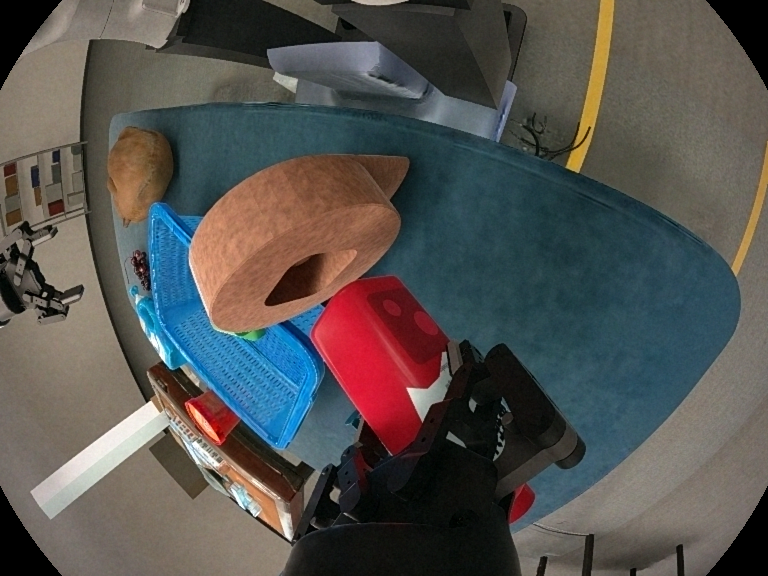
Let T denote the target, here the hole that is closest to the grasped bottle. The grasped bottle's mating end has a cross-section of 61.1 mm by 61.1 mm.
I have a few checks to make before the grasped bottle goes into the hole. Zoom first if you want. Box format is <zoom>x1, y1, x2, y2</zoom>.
<zoom>220, 190, 600, 570</zoom>
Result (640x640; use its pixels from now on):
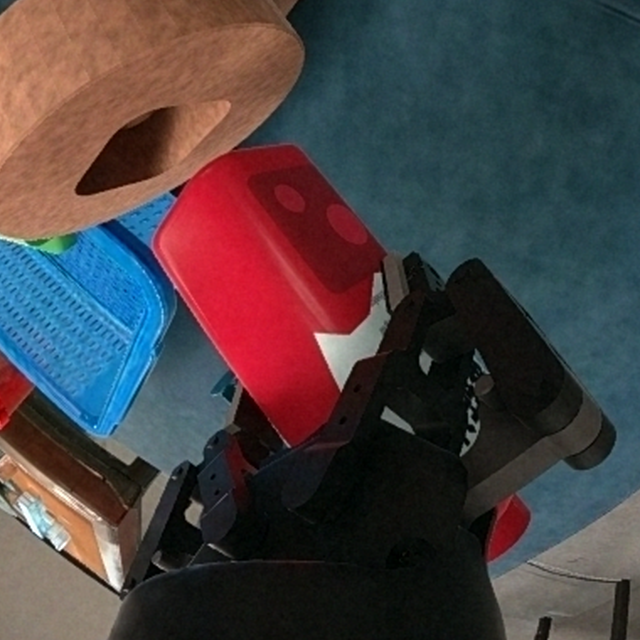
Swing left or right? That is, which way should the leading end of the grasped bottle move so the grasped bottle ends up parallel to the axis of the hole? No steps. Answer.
Right
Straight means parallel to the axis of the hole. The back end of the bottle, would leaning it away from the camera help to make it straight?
Yes
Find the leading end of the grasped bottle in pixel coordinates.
x=223, y=193
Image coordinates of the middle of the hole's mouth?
x=153, y=149
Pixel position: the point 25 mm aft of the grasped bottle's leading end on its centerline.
x=258, y=241
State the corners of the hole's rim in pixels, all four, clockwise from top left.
x=130, y=111, x=243, y=97, x=168, y=174, x=64, y=202
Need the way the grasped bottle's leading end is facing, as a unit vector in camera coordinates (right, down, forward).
[-0.59, -0.73, 0.35]
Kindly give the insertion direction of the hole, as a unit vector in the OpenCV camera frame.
[-0.53, -0.83, 0.18]
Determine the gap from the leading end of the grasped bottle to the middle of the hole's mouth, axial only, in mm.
30.7
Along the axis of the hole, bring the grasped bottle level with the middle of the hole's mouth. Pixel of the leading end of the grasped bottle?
x=186, y=132
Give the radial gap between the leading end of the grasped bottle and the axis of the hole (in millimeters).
15.8
